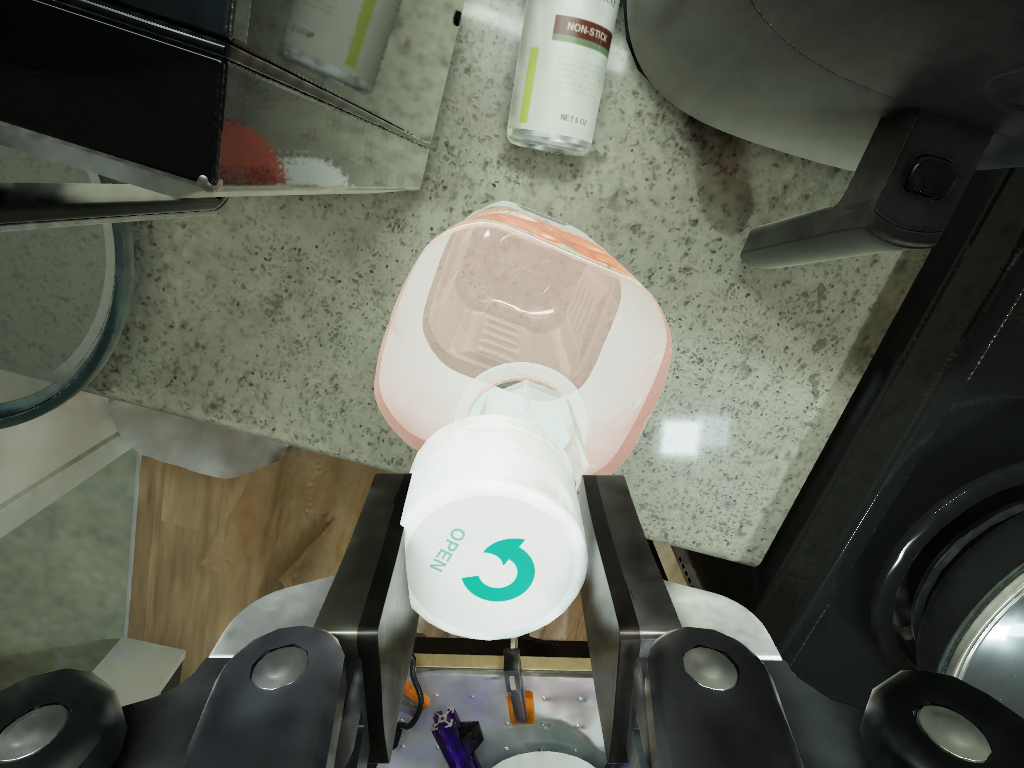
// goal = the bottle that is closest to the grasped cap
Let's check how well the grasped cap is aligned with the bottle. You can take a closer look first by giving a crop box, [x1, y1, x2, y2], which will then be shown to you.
[330, 330, 620, 620]
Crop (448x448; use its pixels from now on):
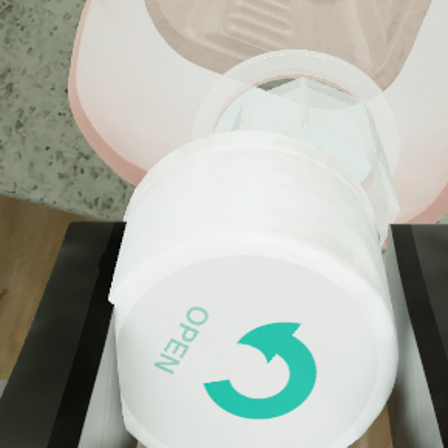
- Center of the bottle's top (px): [305, 210]
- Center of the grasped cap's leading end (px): [250, 242]
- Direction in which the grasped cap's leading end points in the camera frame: [-0.01, -0.35, 0.94]
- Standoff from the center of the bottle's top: 10 mm
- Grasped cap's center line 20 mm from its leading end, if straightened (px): [241, 345]
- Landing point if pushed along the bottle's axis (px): [253, 203]

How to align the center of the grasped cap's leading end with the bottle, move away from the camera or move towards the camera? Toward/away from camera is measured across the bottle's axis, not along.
Away

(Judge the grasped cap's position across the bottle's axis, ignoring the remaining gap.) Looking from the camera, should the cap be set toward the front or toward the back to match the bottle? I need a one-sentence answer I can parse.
It should be set toward the back.

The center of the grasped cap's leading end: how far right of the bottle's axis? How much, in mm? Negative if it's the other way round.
-7

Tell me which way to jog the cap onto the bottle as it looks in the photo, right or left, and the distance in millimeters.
Right, 7 millimeters
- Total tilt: 1°
